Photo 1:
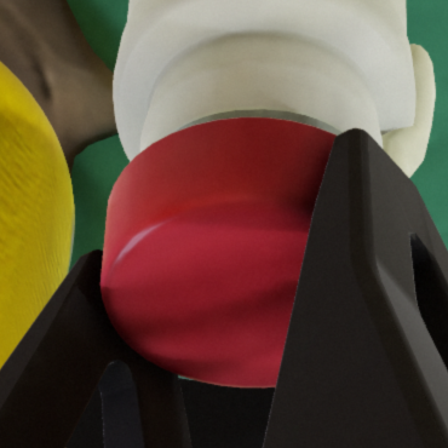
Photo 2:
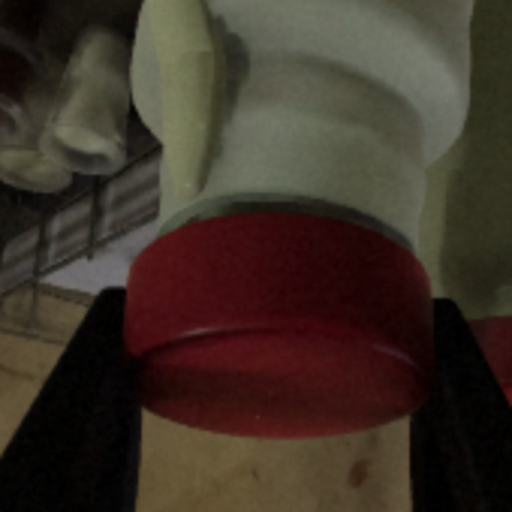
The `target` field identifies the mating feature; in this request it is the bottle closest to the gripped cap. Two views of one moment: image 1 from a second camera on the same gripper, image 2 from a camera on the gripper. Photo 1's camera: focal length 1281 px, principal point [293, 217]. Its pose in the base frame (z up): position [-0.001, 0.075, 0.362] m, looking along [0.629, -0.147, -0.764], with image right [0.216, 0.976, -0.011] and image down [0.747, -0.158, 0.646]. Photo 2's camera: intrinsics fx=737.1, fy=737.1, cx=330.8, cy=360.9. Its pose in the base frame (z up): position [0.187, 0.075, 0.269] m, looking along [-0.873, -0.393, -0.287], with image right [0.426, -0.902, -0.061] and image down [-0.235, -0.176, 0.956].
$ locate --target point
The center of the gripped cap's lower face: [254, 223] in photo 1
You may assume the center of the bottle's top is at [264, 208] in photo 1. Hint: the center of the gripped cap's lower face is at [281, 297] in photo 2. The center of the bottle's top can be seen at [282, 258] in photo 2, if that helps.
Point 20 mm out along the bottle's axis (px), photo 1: [259, 313]
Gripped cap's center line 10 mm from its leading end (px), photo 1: [253, 282]
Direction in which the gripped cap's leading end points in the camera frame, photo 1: [-0.01, -0.74, 0.68]
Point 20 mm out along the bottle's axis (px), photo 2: [269, 411]
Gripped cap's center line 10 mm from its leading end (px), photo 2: [279, 369]
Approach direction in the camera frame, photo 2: [0.06, -0.96, 0.29]
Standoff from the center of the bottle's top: 4.6 mm
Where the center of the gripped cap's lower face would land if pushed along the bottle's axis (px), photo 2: [284, 264]
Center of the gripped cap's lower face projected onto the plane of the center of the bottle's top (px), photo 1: [255, 200]
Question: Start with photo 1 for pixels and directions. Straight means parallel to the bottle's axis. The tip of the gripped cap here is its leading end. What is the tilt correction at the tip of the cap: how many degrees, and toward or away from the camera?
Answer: 7° away from the camera
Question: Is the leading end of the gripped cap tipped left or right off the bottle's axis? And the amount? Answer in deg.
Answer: Left, 1 degree
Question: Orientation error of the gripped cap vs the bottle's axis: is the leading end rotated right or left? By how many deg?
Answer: Left, 1 degree
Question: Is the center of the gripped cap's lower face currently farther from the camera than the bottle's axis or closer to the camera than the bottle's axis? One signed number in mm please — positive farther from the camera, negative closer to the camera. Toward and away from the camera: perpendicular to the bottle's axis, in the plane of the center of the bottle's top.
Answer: -1.3
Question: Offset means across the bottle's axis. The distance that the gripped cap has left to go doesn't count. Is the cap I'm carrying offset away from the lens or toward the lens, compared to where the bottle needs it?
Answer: It's offset toward the lens.
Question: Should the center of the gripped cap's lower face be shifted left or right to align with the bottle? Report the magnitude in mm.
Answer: Right, 1.3 mm
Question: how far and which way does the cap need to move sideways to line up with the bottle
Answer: 1.3 mm right
